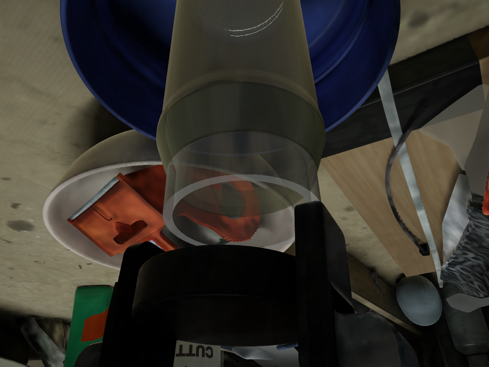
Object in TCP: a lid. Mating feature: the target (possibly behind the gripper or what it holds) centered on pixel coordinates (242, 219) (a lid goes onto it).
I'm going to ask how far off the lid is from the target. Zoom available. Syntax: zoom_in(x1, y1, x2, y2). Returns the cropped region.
zoom_in(80, 77, 370, 367)
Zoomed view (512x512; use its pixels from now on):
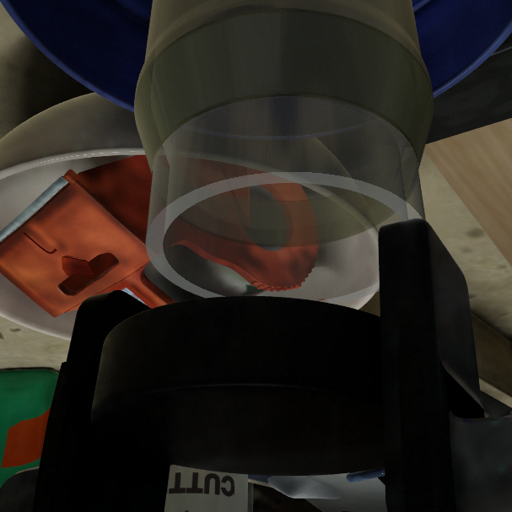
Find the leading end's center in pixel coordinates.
(267, 364)
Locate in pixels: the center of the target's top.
(287, 251)
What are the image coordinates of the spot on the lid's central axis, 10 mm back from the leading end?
(264, 430)
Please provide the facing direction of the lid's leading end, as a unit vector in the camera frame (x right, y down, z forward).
[0.03, -0.83, 0.55]
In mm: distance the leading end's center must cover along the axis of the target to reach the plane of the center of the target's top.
11 mm
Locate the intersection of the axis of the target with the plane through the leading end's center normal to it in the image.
(288, 322)
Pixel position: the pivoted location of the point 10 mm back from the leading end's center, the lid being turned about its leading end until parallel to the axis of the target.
(268, 430)
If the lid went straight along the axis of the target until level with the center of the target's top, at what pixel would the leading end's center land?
(267, 299)
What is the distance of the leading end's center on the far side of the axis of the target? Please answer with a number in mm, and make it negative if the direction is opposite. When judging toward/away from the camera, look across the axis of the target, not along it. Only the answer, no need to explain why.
16
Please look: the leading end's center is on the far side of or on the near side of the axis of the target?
far side
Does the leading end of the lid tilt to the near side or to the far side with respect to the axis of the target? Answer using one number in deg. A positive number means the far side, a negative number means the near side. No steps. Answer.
0
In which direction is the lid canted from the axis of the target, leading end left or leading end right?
right
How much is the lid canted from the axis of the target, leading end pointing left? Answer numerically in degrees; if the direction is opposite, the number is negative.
-3
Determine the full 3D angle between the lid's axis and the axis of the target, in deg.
3
